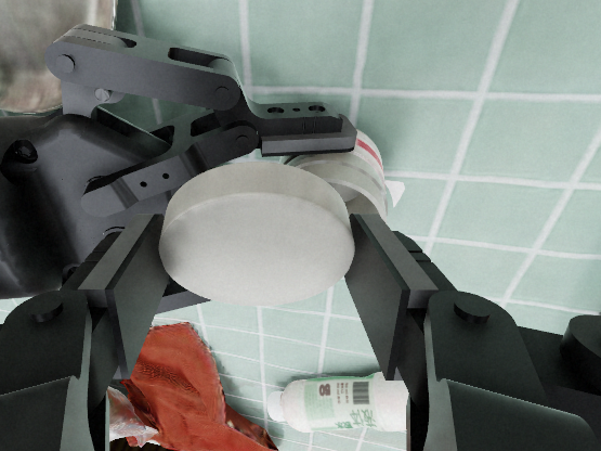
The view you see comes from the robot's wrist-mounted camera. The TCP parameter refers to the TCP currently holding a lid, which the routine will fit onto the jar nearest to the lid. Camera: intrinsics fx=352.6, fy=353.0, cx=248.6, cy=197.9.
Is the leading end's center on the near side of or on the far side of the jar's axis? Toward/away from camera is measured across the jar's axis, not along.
Near side
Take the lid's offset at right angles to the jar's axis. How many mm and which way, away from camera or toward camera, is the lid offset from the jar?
20.6 mm toward the camera.
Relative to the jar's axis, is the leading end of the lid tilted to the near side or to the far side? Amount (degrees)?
9° to the near side
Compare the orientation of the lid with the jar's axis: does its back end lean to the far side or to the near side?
Far side
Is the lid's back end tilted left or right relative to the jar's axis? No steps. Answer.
Right
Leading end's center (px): (256, 229)
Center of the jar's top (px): (324, 227)
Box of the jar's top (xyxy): [266, 177, 387, 268]
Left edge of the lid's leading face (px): (166, 227)
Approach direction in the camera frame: [0.22, -0.59, 0.78]
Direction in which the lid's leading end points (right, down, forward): [0.01, -0.73, 0.69]
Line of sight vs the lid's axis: 52°
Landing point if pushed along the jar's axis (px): (273, 174)
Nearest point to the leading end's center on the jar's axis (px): (319, 289)
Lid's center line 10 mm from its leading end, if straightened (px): (248, 253)
